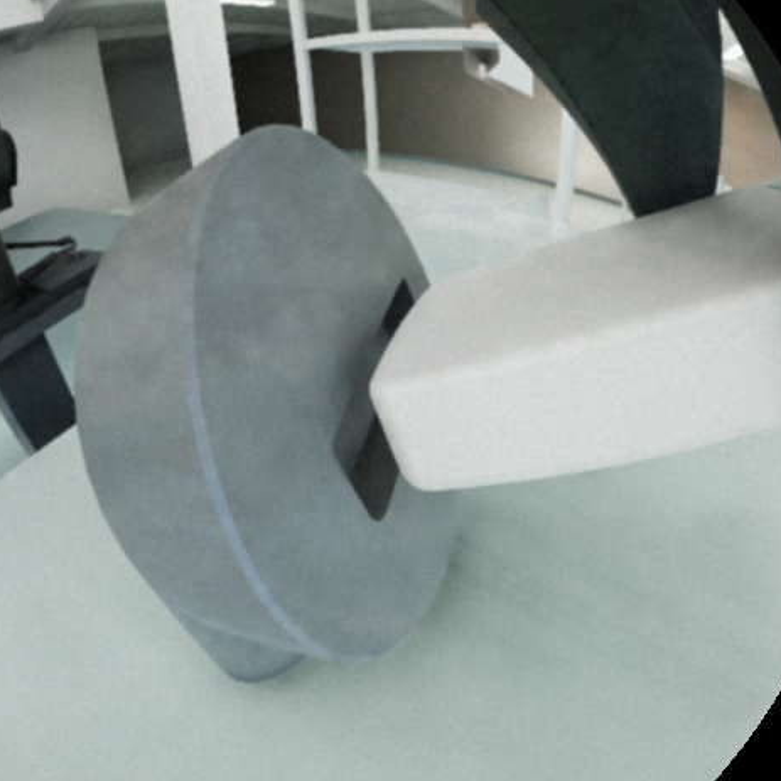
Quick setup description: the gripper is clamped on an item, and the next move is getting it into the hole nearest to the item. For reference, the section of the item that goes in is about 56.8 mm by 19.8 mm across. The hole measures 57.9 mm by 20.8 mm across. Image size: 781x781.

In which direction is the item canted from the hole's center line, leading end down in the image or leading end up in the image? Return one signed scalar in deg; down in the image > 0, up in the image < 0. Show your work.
Leading end at [415, 364]
50 mm back along its center line: [673, 299]
If it were straight, that would be at [675, 307]
The difference has a component of 7.7 px up in the image
At about 6.21 px/mm, that's 7.7 / 6.21 = 1.2 mm
Its rear end leans asin(1.2 / 50) = 1° that way, so its leading end points down in the image
So: 1
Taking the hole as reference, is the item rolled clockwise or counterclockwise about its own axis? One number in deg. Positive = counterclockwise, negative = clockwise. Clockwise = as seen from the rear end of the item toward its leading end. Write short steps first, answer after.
Across its leading end, its midline runs from [398, 319] to [429, 406]
Matched to the hole, that would run from [397, 323] to [430, 402]
So it's rolled about 9° clockwise
So: -9
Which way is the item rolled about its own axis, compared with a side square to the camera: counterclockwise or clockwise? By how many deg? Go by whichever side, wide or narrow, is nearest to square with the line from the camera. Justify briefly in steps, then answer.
Across its leading end, its midline runs from [398, 319] to [429, 406]
Square to the camera, that would run from [403, 317] to [425, 412]
So it's rolled about 21° counterclockwise
So: counterclockwise, 21°
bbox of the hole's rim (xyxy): [326, 272, 431, 535]
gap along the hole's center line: 4.3 mm
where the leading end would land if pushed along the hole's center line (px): [394, 368]
